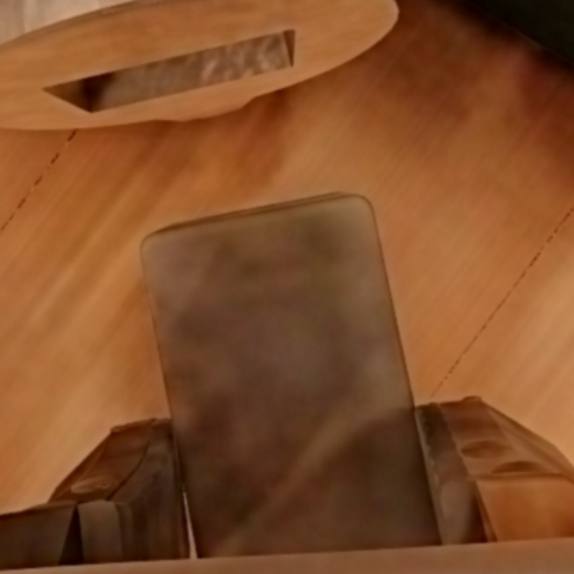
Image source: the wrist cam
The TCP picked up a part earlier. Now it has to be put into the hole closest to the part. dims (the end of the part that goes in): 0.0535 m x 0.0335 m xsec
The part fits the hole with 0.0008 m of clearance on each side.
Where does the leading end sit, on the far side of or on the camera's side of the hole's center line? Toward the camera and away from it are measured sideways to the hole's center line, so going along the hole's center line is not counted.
far side
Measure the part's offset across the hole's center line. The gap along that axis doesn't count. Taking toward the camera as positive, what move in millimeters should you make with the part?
10.9 mm
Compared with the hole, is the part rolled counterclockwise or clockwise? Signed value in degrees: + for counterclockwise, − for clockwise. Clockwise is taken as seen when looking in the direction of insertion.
-1
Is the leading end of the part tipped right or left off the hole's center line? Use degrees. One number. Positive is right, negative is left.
1
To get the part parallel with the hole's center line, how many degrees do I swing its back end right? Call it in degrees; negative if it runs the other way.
1
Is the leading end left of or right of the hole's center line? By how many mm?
10.7 mm right
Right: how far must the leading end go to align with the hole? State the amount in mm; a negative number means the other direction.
-10.7
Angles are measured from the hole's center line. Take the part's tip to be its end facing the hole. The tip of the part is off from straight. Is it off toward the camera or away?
toward
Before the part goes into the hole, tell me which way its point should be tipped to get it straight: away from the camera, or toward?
Away
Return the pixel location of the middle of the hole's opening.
(179, 76)
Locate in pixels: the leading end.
(253, 210)
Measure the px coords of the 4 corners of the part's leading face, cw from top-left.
(138, 235), (164, 224), (346, 189), (366, 191)
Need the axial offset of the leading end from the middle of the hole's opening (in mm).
34.3
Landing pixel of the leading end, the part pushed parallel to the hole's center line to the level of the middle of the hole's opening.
(224, 77)
